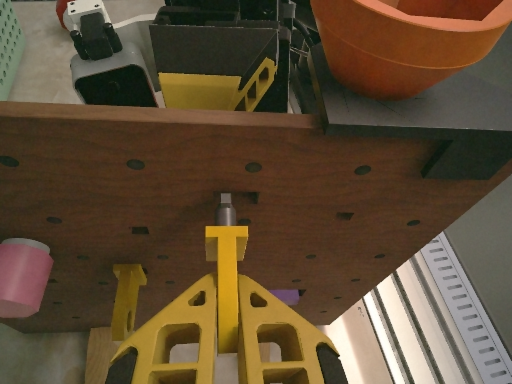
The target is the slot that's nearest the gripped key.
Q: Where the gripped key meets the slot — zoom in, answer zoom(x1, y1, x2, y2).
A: zoom(100, 120, 350, 370)
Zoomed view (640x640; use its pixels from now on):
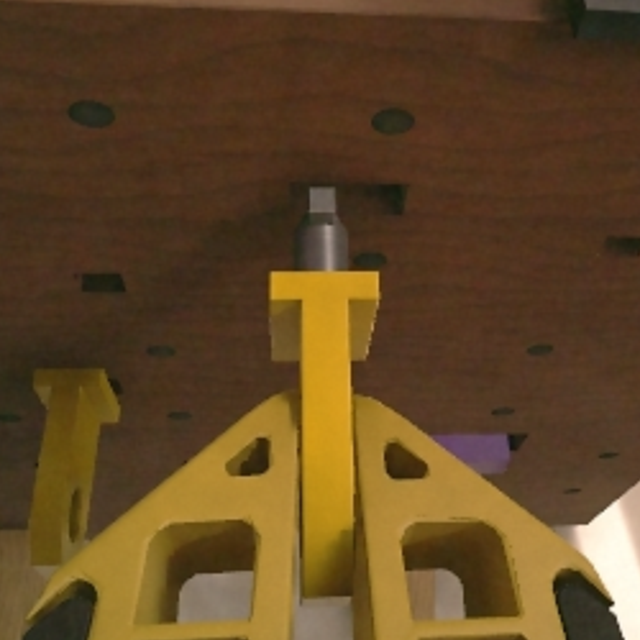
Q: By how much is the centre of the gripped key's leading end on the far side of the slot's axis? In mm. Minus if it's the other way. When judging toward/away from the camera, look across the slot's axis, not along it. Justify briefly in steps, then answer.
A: Leading end at [320, 213], slot at [348, 198]
Gap along the axis ≈ 4.6 mm
Pushed straight in, it lands at [320, 187]
Its miss has a component of 11.8 px toward the camera
Scale that way ≈ 3.51 px/mm
Offset = 11.8 / 3.51 = 3.4 mm
Answer: -3.4
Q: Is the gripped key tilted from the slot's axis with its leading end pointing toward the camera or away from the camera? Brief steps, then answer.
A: If it were straight, the gripped key would be seen about 59° from end-on
It's seen about 62° from end-on
Its back end leans 62 - 59 = 3° away from the camera, so its leading end points toward the camera
Answer: toward
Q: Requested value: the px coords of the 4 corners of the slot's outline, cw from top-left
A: [290, 181], [408, 183], [402, 214], [289, 212]
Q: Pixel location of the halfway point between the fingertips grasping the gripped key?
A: [322, 410]
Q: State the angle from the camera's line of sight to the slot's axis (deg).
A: 58°
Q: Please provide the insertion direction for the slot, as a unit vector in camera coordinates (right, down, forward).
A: [-0.05, -0.84, 0.54]
